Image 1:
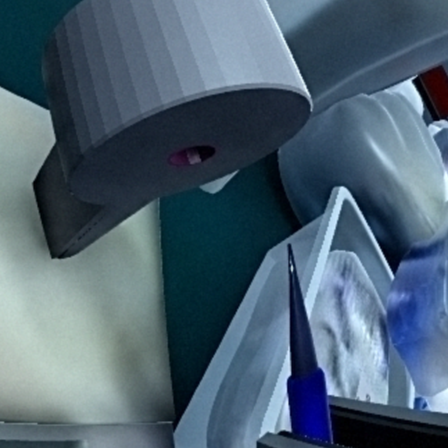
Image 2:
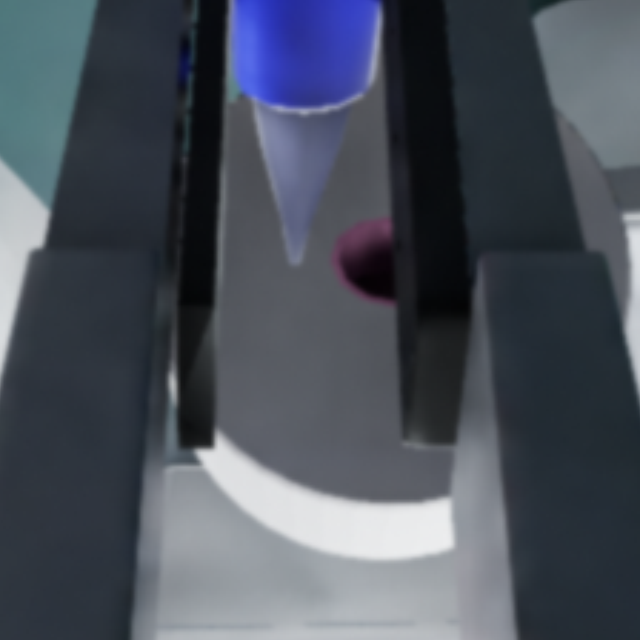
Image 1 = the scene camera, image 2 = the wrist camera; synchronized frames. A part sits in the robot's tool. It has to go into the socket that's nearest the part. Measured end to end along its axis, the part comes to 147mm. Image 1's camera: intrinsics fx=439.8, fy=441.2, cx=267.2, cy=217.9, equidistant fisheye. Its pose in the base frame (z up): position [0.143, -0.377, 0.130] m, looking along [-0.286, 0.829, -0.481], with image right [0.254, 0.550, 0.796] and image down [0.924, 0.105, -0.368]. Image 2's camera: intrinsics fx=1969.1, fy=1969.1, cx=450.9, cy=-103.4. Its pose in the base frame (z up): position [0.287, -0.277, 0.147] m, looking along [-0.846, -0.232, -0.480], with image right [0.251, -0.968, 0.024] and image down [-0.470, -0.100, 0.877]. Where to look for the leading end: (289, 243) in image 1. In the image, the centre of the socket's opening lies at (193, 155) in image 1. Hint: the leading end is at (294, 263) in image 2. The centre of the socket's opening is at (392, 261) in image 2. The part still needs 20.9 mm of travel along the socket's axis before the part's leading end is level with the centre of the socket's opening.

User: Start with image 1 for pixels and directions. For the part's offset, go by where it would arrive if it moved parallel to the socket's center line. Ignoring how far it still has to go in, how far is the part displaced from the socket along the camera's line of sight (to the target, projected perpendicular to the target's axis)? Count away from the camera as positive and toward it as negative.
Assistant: +4.3 mm

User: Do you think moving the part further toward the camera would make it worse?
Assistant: No

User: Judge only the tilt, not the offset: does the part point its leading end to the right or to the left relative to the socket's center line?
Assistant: Right

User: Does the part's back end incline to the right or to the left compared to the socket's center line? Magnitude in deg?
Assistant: 13.3° left

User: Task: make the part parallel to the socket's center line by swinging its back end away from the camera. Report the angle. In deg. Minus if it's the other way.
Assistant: -6.1

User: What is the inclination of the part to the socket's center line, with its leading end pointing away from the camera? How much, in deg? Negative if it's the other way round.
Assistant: -6.1
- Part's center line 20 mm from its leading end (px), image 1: (302, 347)
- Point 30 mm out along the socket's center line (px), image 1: (250, 312)
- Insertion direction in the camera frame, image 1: [-0.35, -0.93, 0.12]
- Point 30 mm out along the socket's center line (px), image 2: (406, 148)
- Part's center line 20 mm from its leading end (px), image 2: (301, 125)
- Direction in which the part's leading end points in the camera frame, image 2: [-0.09, 0.68, 0.72]
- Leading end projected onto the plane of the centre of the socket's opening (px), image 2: (296, 332)
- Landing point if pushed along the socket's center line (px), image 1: (250, 142)
